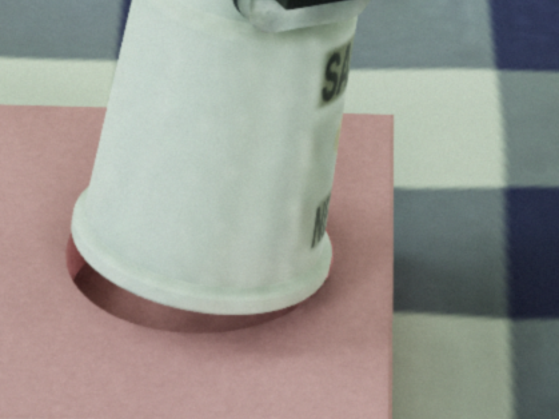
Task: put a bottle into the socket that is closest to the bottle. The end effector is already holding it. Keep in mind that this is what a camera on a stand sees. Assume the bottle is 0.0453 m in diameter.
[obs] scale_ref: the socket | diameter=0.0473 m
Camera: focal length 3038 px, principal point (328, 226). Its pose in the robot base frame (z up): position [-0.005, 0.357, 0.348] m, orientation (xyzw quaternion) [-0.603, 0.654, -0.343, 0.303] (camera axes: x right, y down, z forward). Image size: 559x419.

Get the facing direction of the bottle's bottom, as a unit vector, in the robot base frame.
[-0.09, 0.17, -0.98]
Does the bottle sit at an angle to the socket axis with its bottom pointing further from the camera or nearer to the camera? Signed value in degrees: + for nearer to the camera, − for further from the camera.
6
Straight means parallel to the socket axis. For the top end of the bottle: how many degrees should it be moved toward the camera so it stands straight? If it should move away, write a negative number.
+6°
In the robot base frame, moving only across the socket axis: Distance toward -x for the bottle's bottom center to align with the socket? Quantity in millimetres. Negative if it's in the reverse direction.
-7.1
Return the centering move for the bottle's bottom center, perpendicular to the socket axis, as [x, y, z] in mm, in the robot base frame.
[7.1, -0.3, 0.0]
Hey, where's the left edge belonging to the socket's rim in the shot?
(65, 253)
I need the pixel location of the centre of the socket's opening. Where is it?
(199, 251)
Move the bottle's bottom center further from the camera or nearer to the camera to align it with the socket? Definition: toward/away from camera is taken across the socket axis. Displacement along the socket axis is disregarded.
Further
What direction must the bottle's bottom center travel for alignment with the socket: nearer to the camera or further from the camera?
Further
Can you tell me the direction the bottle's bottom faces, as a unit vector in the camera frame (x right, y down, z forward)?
[-0.18, 0.86, 0.48]
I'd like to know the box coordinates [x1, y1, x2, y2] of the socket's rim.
[65, 175, 333, 333]
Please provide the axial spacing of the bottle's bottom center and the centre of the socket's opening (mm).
6.1 mm
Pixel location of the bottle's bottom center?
(200, 247)
